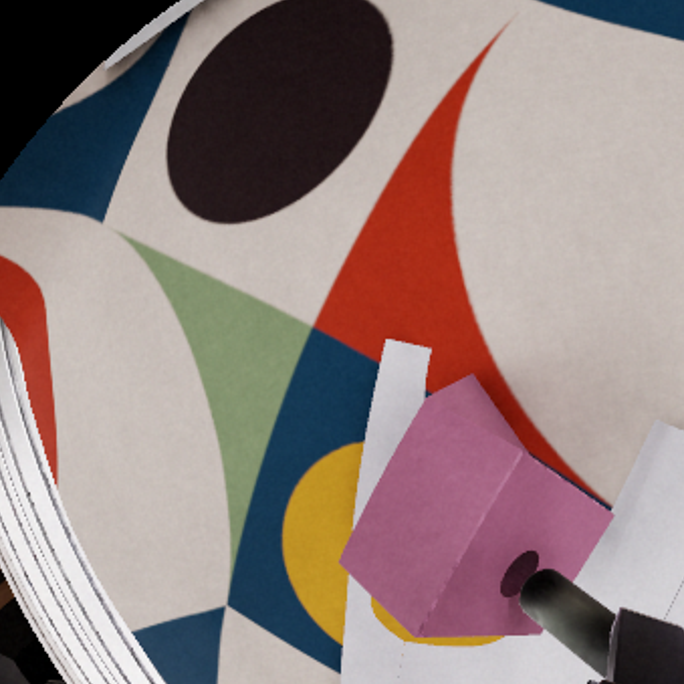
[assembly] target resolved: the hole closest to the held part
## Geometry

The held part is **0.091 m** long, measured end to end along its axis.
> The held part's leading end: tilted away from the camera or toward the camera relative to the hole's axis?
away

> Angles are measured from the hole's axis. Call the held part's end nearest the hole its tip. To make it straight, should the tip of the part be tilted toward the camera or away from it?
The tip should be tilted 9° toward the camera.

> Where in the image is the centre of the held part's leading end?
(531,584)

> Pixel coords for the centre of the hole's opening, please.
(520,574)

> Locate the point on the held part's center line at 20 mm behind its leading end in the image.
(578,621)

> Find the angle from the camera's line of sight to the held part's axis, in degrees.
56

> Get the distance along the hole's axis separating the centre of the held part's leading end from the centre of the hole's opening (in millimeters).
4

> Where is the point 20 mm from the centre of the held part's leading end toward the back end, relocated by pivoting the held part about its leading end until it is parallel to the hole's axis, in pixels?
(583,622)

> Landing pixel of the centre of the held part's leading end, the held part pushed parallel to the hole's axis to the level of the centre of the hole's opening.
(521,577)

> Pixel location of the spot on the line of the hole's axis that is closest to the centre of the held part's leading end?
(530,581)
